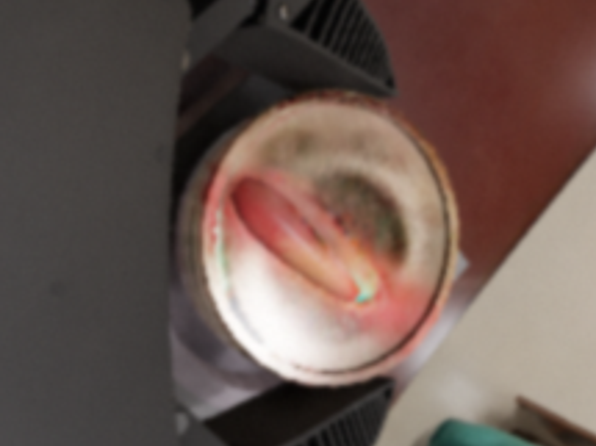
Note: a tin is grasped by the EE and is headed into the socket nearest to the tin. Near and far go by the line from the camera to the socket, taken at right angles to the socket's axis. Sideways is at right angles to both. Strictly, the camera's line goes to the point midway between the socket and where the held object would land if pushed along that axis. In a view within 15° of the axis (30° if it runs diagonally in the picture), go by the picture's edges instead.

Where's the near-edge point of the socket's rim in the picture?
(181, 216)
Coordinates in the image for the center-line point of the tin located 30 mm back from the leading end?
(339, 238)
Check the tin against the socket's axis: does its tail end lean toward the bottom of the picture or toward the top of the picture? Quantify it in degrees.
Up, 10°
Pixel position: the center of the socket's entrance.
(280, 277)
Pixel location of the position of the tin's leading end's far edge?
(387, 293)
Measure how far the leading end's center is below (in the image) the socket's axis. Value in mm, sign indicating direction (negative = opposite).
-13.2
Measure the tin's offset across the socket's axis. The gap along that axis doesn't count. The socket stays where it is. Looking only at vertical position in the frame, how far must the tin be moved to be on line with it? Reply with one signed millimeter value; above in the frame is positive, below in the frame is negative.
-13.2 mm
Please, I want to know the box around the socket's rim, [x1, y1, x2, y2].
[163, 155, 382, 392]
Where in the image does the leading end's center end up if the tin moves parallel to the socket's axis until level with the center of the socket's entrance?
(285, 232)
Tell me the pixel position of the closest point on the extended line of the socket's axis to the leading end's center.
(290, 284)
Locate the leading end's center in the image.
(295, 237)
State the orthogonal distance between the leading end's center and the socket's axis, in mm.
14.7 mm
